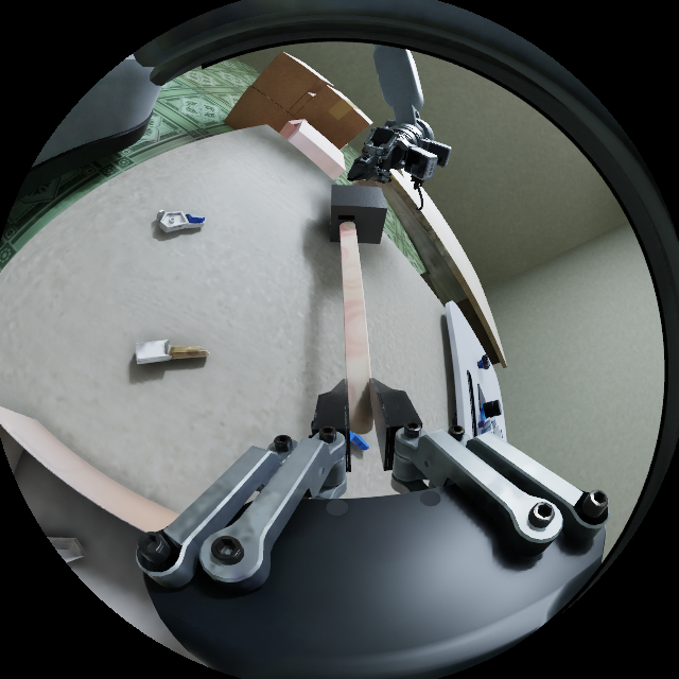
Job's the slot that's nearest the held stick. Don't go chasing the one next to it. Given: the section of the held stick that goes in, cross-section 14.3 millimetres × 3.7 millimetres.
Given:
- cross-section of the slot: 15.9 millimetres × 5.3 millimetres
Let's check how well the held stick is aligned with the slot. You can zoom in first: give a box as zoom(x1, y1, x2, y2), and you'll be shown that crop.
zoom(290, 160, 400, 270)
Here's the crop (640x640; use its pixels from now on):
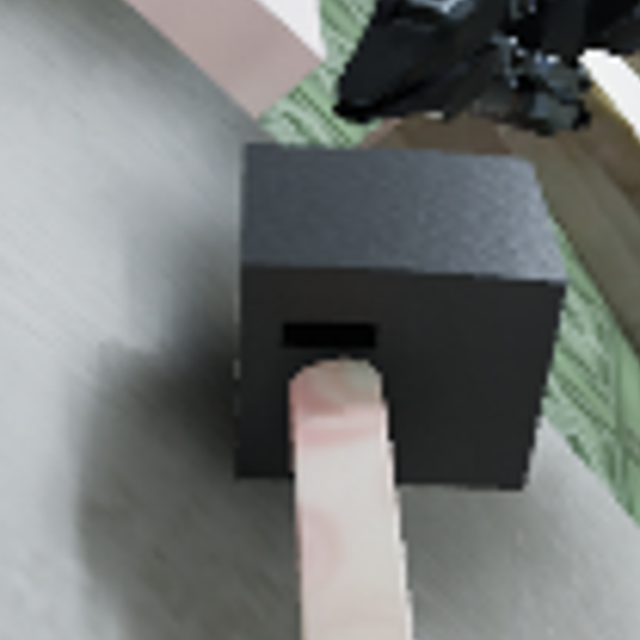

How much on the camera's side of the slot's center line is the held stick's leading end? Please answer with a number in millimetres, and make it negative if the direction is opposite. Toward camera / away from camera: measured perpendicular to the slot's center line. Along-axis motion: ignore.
-1.7

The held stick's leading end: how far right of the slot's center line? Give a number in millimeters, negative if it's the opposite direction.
0.5

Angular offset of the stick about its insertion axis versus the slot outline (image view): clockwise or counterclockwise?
counterclockwise

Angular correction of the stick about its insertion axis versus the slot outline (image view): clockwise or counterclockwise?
clockwise

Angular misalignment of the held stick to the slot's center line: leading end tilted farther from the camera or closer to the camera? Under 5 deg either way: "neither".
neither

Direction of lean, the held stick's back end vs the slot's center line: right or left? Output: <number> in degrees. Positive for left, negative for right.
-1

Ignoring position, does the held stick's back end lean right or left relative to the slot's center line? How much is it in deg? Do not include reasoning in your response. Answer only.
right, 1 deg

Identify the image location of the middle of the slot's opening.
(329, 335)

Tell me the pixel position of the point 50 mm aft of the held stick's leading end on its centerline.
(350, 565)

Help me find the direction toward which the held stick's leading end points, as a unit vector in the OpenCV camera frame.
[-0.02, -0.87, 0.49]

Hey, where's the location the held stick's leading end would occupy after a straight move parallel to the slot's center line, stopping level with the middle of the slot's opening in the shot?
(332, 343)

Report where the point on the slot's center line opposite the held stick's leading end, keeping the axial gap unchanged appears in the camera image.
(330, 359)

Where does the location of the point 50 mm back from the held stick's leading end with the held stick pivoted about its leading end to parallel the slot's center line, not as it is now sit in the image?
(347, 576)
